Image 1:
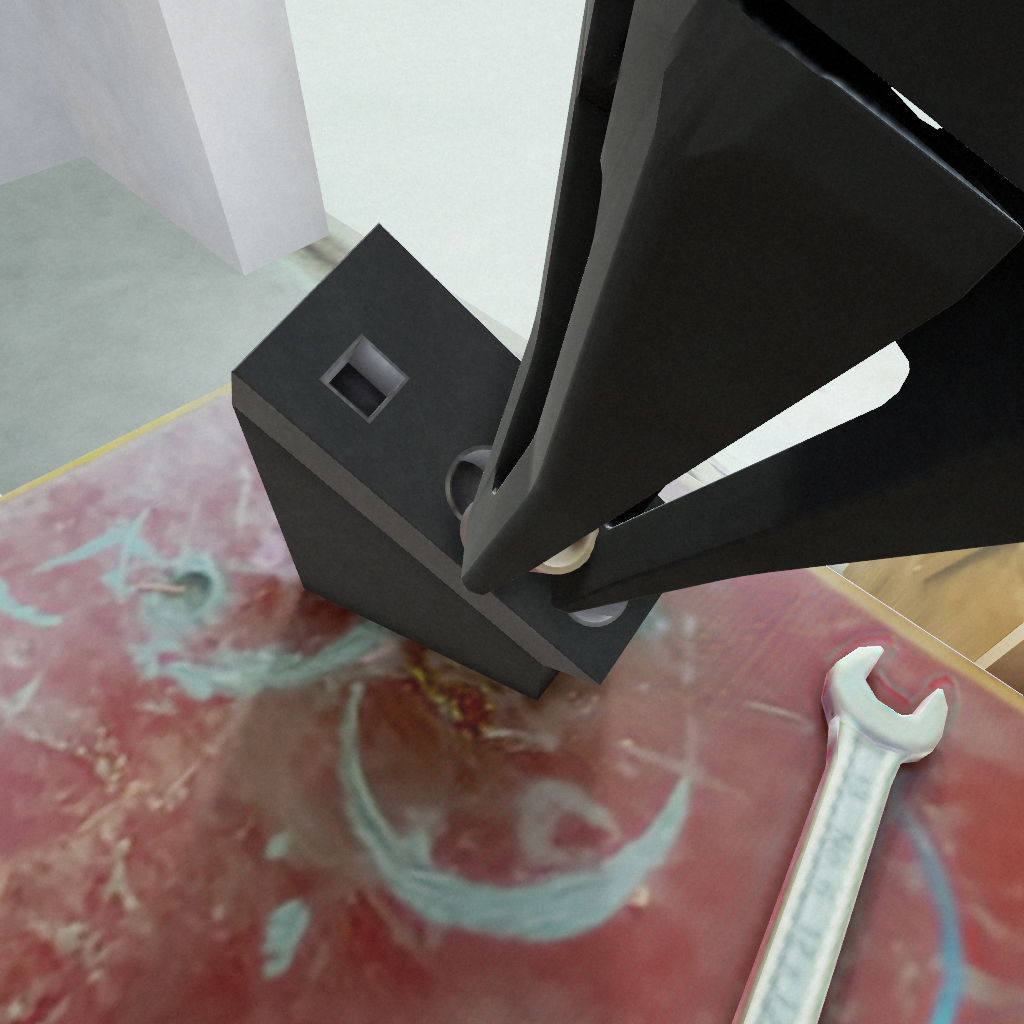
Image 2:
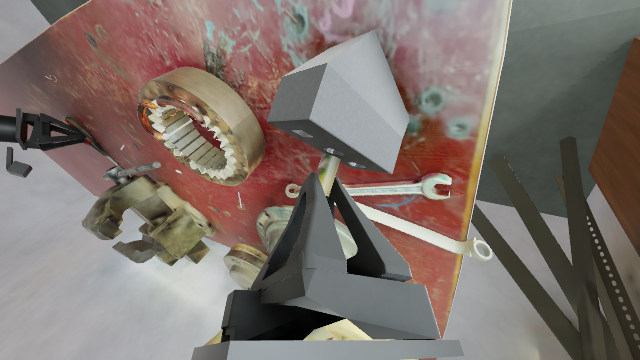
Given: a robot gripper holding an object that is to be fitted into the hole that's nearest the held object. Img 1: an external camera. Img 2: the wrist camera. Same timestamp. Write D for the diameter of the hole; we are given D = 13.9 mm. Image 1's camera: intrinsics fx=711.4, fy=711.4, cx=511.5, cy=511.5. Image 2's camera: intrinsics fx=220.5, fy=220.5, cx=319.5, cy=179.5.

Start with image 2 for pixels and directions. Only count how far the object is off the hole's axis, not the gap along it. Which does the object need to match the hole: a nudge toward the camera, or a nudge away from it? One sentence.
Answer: It needs a nudge toward the camera.

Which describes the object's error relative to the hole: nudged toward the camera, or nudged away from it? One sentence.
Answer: It's nudged away from the camera.

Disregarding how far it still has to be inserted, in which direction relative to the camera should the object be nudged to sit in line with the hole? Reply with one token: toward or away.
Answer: toward
